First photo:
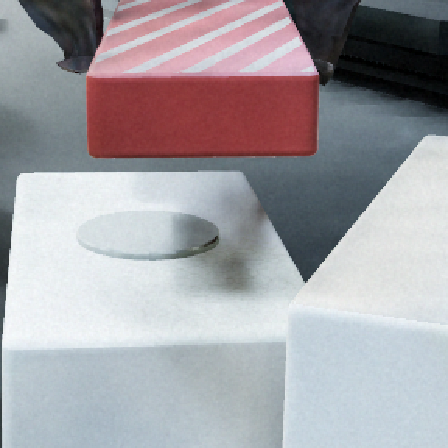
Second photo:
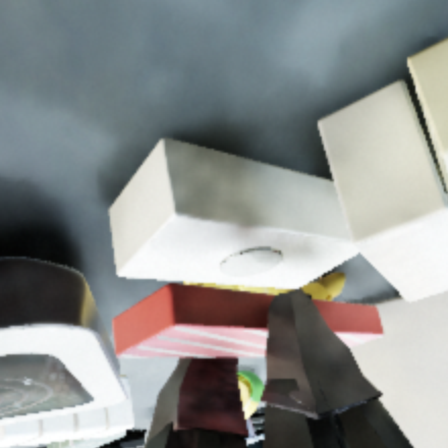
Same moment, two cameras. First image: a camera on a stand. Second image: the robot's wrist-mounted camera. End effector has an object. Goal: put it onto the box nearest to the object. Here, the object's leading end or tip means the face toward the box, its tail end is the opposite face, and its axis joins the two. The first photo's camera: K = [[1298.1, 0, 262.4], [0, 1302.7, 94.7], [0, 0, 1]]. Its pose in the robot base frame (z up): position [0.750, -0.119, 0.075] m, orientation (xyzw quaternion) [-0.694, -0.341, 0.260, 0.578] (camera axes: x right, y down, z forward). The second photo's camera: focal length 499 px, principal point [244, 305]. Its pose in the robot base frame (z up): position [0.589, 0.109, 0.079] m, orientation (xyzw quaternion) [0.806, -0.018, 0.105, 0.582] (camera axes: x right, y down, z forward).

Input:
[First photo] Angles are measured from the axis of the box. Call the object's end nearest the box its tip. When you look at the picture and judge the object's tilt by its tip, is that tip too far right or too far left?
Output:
The tip is too far right.

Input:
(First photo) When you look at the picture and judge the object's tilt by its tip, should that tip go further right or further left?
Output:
The tip should go further left.
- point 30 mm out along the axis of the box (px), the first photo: [153, 3]
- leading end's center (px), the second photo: [261, 311]
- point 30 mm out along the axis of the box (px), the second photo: [273, 363]
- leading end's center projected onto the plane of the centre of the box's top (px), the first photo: [199, 215]
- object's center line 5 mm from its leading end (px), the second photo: [265, 329]

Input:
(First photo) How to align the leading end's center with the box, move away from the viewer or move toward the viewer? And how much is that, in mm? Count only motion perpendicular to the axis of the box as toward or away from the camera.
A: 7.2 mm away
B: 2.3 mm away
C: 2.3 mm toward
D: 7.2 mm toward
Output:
D

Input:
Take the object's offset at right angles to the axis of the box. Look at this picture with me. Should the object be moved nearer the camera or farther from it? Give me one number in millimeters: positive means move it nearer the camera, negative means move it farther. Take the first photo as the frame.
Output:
+7.2 mm
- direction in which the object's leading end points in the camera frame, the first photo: [0.00, 0.98, 0.20]
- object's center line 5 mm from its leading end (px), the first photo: [202, 52]

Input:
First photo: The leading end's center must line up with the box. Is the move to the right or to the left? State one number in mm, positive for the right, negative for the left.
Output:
-6.6

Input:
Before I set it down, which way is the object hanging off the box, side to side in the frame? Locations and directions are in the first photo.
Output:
Right
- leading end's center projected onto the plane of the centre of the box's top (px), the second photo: [248, 251]
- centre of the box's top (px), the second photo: [252, 264]
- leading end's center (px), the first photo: [202, 88]
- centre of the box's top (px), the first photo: [150, 230]

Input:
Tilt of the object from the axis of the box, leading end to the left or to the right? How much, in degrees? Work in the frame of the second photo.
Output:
right, 1°
